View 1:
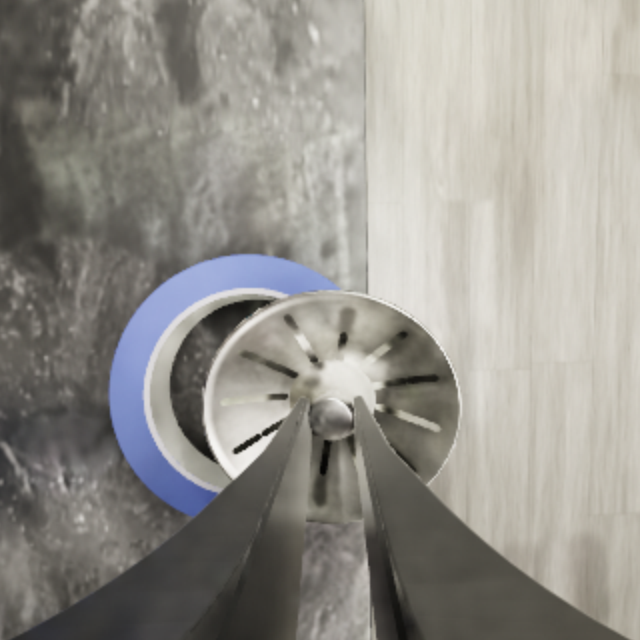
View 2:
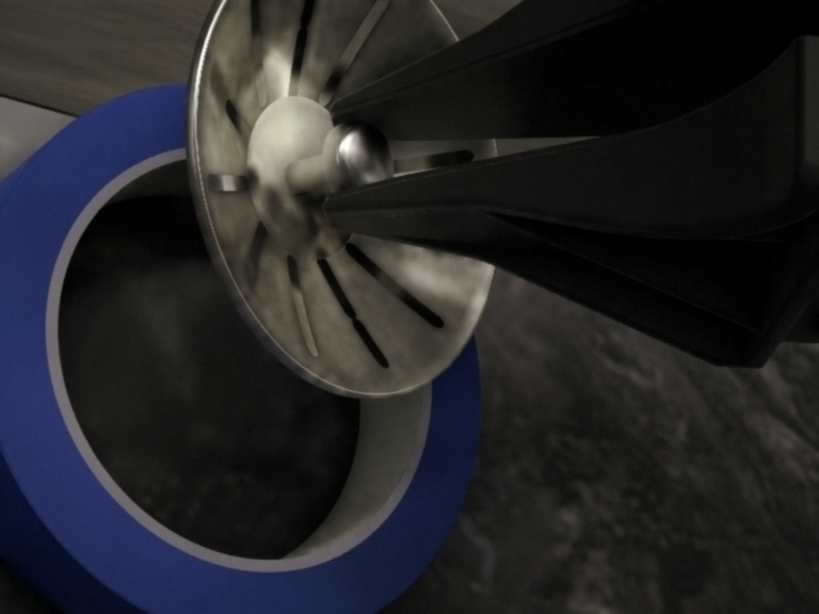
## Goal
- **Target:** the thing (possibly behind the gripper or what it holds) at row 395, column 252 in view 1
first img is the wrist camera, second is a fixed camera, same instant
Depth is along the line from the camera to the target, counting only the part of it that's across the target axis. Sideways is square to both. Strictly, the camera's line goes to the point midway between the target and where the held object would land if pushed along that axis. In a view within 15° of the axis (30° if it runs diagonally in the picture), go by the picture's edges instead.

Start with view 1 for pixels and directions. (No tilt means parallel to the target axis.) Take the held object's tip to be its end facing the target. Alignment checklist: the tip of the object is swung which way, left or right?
right

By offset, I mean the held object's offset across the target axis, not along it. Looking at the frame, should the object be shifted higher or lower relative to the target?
Lower

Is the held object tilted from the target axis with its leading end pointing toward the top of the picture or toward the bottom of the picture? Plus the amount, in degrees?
16° up
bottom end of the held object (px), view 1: (332, 397)
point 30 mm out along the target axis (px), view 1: (240, 410)
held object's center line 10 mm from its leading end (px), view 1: (331, 410)
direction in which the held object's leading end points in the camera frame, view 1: [0.00, -0.35, 0.94]
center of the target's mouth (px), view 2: (252, 353)
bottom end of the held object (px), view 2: (296, 180)
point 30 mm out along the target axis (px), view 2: (340, 311)
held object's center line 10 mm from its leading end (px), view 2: (336, 171)
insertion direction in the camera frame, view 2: [-0.57, 0.26, 0.78]
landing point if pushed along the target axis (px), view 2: (258, 203)
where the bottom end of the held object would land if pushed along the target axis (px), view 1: (329, 391)
